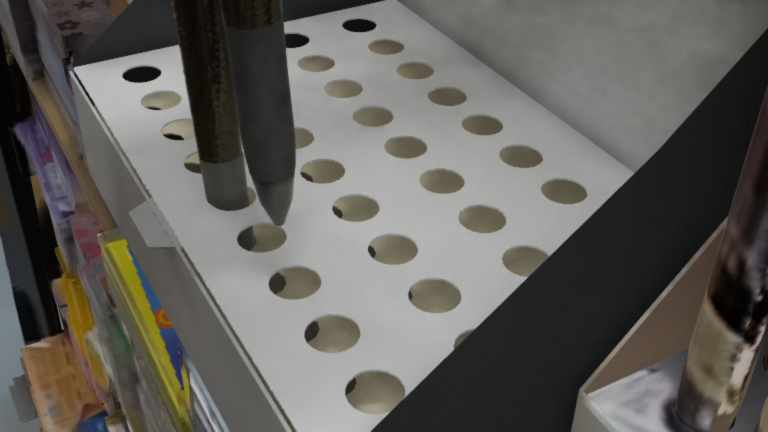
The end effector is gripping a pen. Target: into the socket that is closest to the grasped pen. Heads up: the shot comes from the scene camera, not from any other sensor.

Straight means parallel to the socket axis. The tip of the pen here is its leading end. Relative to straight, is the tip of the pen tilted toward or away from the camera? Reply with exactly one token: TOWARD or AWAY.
AWAY

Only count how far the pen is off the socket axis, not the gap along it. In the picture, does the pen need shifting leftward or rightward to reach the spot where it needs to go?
It needs shifting rightward.

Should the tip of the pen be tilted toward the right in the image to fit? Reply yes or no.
no
